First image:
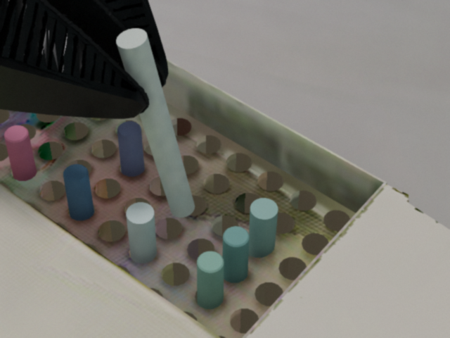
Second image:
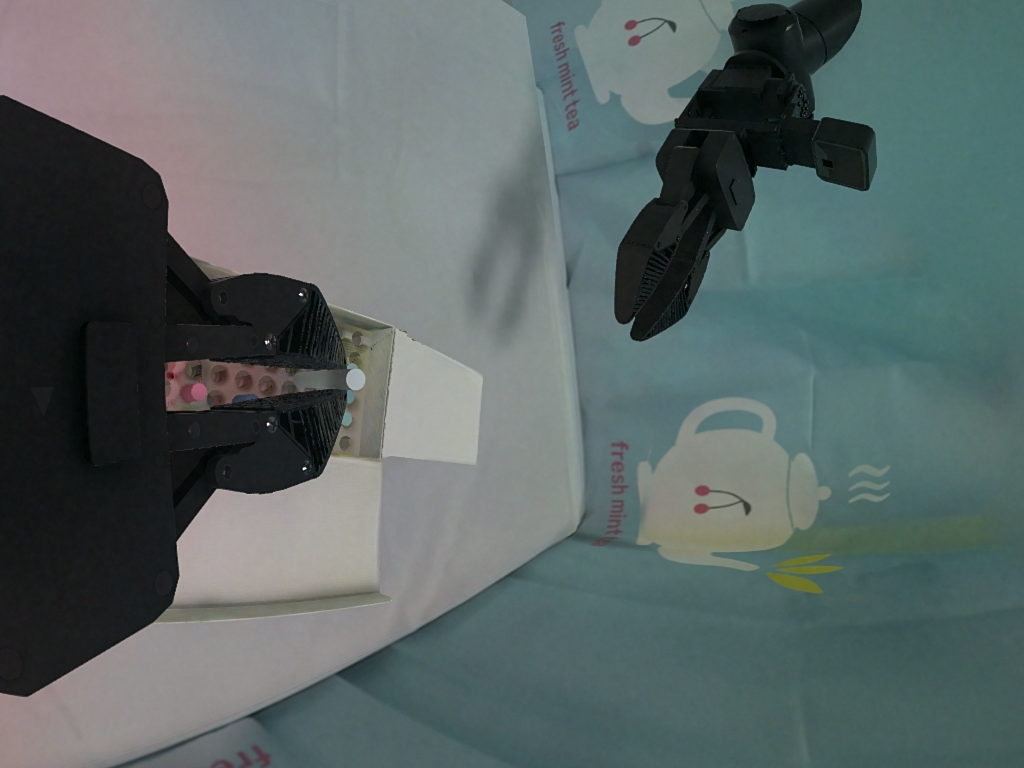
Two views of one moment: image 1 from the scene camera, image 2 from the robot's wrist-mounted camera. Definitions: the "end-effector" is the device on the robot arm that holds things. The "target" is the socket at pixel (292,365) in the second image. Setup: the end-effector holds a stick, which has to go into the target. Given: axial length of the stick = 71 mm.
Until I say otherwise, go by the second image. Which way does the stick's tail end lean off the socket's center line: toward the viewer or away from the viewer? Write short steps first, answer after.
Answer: If it were straight, the stick would be seen about 28° from end-on
It's seen about 19° from end-on
Its tail end leans 28 - 19 = 9° toward the viewer, so its leading end points away from the viewer
Answer: Toward
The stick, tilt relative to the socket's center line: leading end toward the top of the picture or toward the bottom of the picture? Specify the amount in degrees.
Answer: 2° up
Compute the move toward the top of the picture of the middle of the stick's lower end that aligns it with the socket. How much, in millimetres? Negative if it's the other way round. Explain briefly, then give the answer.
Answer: Leading end at (299, 379), socket at (292, 365)
Gap along the axis ≈ 7.0 mm
Pushed straight in, it lands at (293, 380)
Its miss has a component of 14.9 px toward the bottom of the picture
Scale that way ≈ 1.88 px/mm
Offset = 14.9 / 1.88 = 7.9 mm
Answer: 7.9
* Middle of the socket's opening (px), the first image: (193, 205)
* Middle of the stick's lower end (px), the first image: (183, 209)
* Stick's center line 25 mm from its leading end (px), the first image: (167, 155)
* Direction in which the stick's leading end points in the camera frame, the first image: [0.16, 0.68, 0.72]
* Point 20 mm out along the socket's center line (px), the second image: (309, 362)
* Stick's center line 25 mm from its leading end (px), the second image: (315, 379)
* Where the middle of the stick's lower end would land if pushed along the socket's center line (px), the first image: (183, 222)
